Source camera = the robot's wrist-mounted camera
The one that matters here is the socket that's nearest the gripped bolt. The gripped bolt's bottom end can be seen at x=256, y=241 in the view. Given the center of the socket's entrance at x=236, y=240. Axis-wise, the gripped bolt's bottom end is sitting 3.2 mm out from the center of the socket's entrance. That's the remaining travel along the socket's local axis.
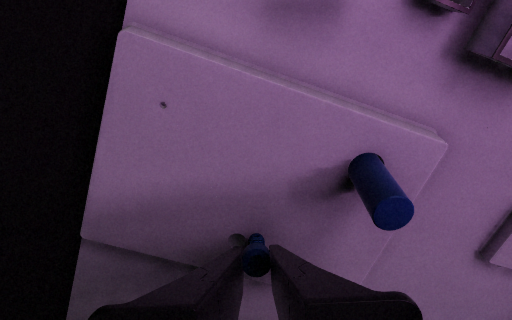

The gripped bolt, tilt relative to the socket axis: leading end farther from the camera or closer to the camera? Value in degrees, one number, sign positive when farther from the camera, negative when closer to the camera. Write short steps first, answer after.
If it were straight, the gripped bolt would be seen about 39° from end-on
It's seen about 19° from end-on
Its tail end leans 39 - 19 = 20° closer to the camera, so its leading end points farther from the camera
So: 20

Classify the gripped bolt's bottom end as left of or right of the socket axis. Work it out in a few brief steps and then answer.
Leading end at x=256, y=241, socket at x=236, y=240
Gap along the axis ≈ 3.2 mm
Pushed straight in, it lands at x=256, y=237
Its miss has a component of 19.5 px right
Scale that way ≈ 1.97 px/mm
Offset = 19.5 / 1.97 = 9.9 mm
So: Right

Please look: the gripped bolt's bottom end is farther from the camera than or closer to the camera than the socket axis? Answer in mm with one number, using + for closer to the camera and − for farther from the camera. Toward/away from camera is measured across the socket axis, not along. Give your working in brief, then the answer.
Leading end at x=256, y=241, socket at x=236, y=240
Gap along the axis ≈ 3.2 mm
Pushed straight in, it lands at x=256, y=237
Its miss has a component of 3.5 px closer to the camera
Scale that way ≈ 1.58 px/mm
Offset = 3.5 / 1.58 = 2.2 mm
So: 2.2

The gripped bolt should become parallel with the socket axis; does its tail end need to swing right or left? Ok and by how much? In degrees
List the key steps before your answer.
Leading end at x=256, y=241
20 mm back along its center line: x=256, y=256
If it were straight, that would be at x=257, y=269
The difference has a component of 0.8 px left
At about 2.23 px/mm, that's 0.8 / 2.23 = 0.4 mm
Its tail end leans asin(0.4 / 20) = 1° that way, so its leading end points right
So: Right, 1°

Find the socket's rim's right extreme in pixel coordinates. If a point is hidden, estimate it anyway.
x=245, y=240

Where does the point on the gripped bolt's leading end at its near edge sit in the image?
x=256, y=233

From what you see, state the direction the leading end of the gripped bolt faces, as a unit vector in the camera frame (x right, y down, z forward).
[-0.01, -0.12, 0.99]

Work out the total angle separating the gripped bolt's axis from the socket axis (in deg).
19°
